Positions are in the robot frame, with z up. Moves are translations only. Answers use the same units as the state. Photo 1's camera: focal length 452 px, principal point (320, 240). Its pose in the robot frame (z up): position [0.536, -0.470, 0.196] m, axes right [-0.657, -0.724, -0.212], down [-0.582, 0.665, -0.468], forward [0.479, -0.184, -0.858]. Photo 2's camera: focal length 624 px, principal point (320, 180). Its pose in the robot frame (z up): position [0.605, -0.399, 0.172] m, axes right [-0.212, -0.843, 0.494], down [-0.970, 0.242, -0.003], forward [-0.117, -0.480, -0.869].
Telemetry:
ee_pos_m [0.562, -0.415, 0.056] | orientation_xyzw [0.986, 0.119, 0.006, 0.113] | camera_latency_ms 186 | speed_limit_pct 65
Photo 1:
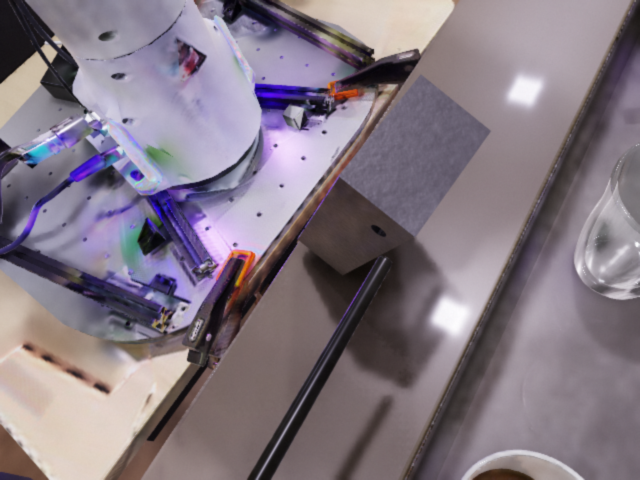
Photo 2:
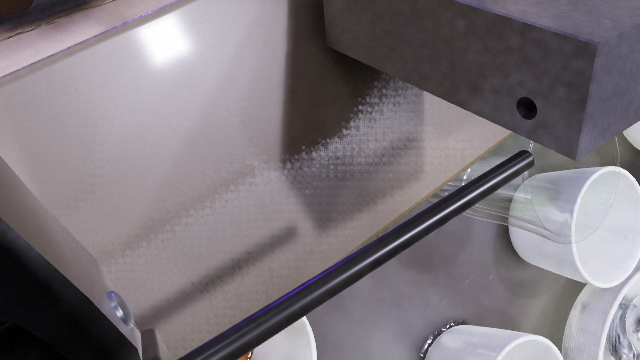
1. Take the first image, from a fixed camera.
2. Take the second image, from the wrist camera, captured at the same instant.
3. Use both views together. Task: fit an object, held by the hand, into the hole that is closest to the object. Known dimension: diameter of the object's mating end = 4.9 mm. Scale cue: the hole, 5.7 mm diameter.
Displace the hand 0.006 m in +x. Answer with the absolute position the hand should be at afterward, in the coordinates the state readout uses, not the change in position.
[0.568, -0.415, 0.056]
